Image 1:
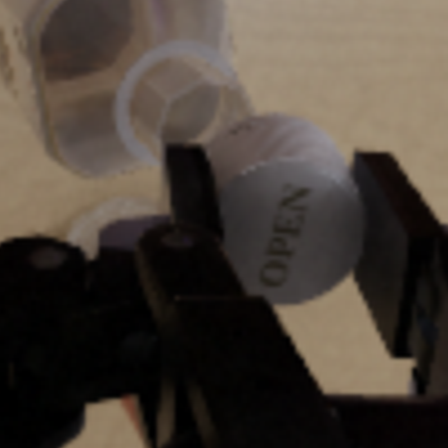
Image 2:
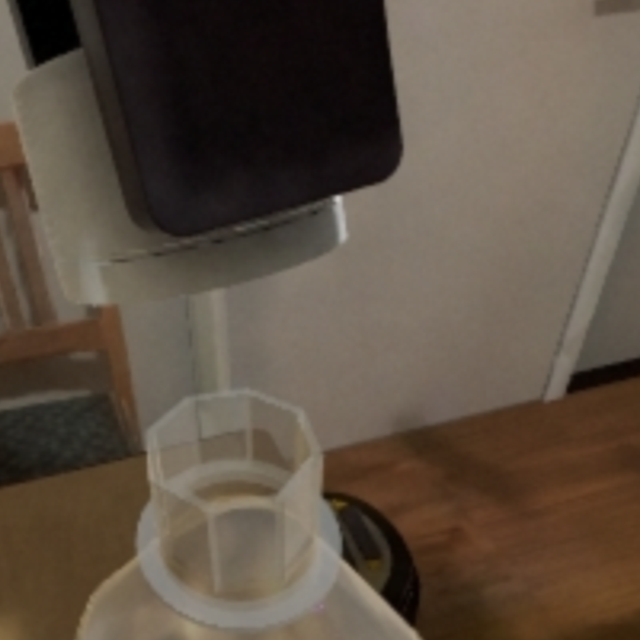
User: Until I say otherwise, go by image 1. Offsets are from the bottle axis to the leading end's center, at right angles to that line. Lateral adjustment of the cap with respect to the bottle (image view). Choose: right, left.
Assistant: Left

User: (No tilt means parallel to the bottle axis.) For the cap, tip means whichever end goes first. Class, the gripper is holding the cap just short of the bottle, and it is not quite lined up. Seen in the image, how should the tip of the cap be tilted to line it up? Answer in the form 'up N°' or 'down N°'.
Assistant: down 1.8°

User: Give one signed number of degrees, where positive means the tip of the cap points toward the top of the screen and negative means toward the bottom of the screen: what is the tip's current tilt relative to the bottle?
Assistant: 1.8

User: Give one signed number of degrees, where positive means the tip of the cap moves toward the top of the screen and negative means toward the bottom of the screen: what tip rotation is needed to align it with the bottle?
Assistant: -1.8

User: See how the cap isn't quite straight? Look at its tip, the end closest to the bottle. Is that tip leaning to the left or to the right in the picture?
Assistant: Right

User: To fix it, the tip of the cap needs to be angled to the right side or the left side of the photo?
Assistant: It needs to be angled to the left side.

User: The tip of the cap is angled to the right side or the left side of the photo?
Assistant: It is angled to the right side.

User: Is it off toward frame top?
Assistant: No

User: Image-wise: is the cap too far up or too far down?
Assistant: Too far down

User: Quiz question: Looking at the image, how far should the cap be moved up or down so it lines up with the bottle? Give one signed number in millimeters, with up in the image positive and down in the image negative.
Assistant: +2.6 mm
